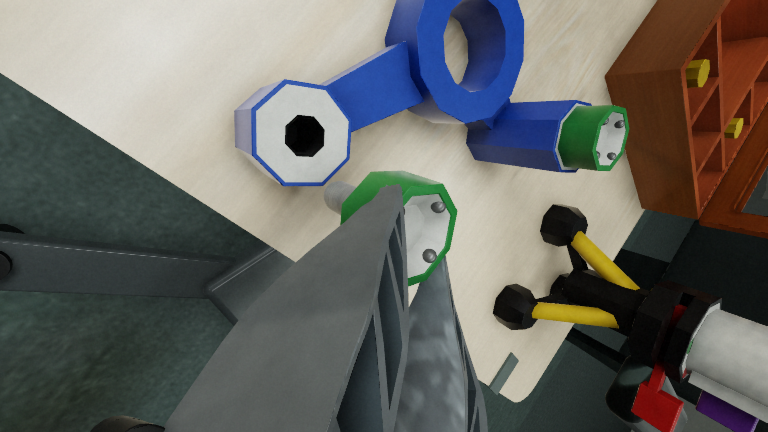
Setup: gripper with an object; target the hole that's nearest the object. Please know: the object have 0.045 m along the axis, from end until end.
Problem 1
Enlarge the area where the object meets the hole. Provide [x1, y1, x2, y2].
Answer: [220, 90, 450, 320]
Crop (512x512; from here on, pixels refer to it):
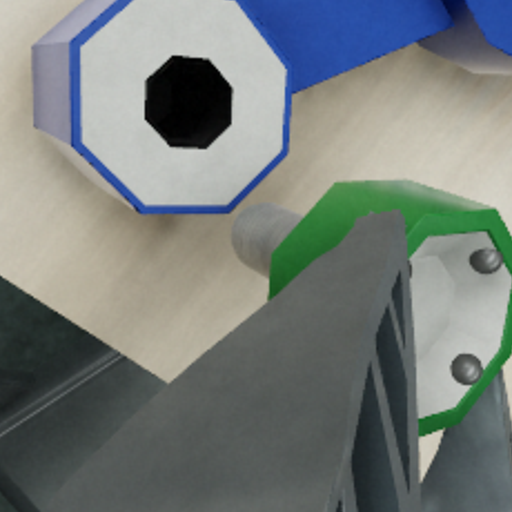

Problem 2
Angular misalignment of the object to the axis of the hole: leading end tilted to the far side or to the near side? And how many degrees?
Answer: near side, 9°

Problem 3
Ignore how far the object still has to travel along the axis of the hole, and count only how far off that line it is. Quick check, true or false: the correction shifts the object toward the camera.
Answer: True

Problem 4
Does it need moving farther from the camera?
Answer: No.

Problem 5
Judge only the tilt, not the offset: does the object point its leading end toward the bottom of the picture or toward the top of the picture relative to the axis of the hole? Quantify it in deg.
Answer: up, 2°

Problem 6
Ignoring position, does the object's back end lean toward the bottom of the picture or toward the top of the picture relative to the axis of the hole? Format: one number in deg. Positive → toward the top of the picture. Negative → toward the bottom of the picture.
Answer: -2

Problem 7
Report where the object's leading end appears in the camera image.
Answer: (255, 231)

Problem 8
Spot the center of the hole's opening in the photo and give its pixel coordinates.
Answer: (189, 103)

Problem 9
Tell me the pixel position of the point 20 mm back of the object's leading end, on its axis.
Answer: (325, 268)

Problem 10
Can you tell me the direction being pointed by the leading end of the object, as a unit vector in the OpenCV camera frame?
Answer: [-0.62, -0.32, 0.71]

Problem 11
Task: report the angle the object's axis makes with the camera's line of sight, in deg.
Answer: 35°

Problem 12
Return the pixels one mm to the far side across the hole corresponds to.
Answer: 6.2

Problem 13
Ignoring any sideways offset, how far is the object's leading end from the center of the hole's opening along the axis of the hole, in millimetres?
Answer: 5.8 mm

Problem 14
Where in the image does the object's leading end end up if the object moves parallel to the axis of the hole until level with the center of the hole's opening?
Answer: (242, 225)

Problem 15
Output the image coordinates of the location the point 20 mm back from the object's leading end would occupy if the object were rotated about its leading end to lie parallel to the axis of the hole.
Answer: (309, 258)

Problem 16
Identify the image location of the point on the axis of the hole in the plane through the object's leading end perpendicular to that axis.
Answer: (201, 105)
